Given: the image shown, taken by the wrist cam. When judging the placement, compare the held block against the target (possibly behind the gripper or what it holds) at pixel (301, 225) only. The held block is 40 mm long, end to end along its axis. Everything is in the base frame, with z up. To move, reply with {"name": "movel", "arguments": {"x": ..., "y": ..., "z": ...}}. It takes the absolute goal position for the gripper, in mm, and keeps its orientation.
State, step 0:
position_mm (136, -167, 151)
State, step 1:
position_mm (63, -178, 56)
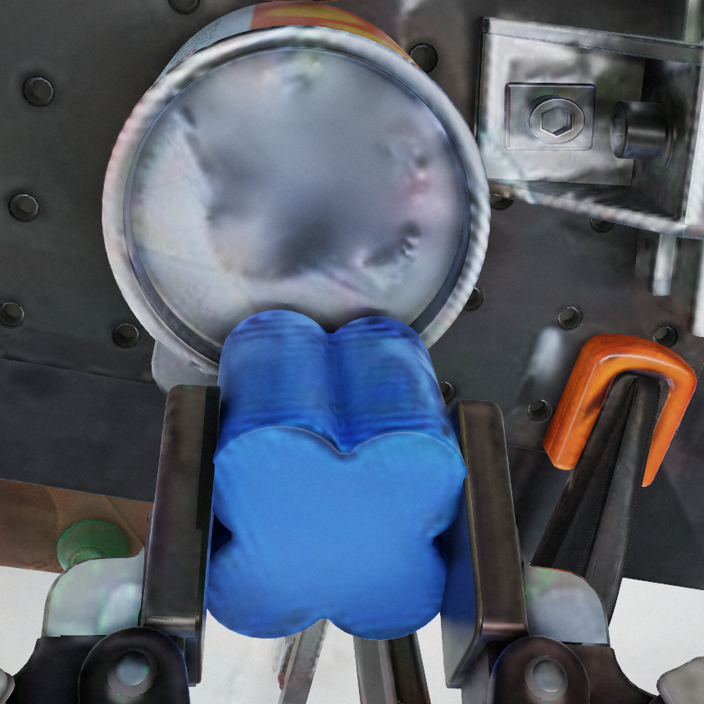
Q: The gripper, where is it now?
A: (63, -178, 56)
